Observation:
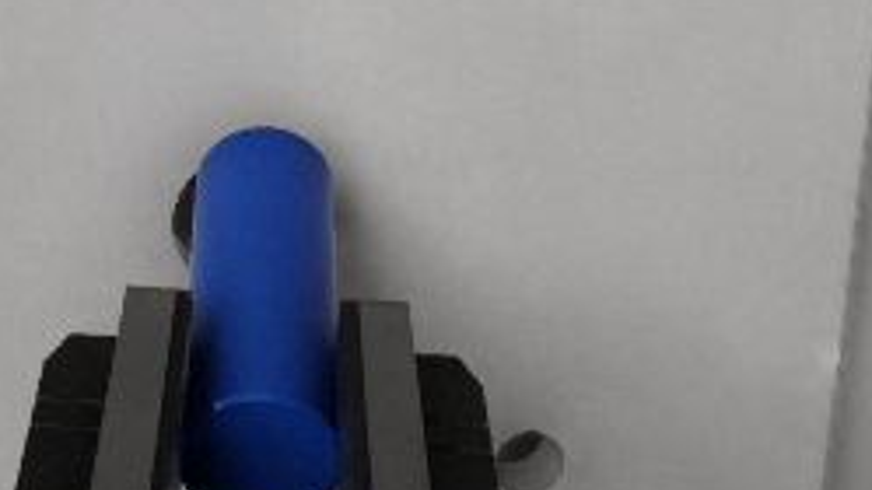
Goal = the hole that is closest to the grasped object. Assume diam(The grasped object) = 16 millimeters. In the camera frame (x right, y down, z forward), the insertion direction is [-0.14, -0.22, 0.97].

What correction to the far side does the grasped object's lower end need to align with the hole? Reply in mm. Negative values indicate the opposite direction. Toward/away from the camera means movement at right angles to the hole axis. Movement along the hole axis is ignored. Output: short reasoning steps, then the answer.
Leading end at x=264, y=182, hole at x=245, y=222
Gap along the axis ≈ 2.5 mm
Pushed straight in, it lands at x=261, y=175
Its miss has a component of 37.4 px to the near side
Scale that way ≈ 7.86 px/mm
Offset = 37.4 / 7.86 = 4.8 mm
Answer: 4.8
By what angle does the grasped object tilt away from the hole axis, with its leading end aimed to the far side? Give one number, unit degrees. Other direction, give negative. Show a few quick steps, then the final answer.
Leading end at x=264, y=182
30 mm back along its center line: x=261, y=340
If it were straight, that would be at x=304, y=279
The difference has a component of 45.1 px to the far side
At about 8.87 px/mm, that's 45.1 / 8.87 = 5.1 mm
Its rear end leans asin(5.1 / 30) = 10° that way, so its leading end points to the near side
Answer: -10
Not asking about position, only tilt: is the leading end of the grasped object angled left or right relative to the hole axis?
Right
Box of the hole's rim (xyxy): [173, 153, 316, 290]
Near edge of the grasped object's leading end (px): x=240, y=128
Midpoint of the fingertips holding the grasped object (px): x=260, y=412
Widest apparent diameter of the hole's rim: 144 px
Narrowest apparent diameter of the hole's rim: 133 px
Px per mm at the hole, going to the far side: 7.8
